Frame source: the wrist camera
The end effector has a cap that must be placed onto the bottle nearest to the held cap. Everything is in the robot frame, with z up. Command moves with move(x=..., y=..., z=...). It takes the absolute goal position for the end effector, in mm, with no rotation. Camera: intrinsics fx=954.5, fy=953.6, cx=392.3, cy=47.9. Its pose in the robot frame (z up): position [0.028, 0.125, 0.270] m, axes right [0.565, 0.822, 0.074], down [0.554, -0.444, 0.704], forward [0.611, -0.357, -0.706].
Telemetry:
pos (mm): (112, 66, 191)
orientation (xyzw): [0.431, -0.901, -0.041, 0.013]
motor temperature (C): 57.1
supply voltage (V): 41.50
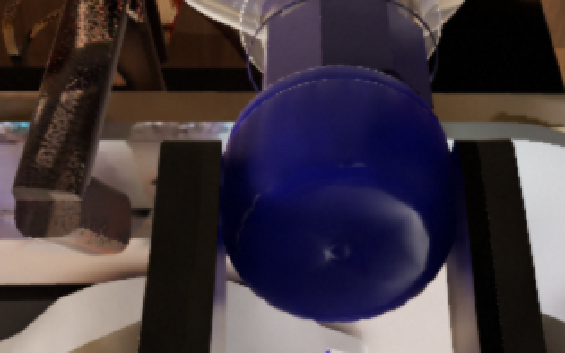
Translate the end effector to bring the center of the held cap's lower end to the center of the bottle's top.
move(x=115, y=66, z=184)
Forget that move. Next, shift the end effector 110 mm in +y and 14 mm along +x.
move(x=126, y=176, z=191)
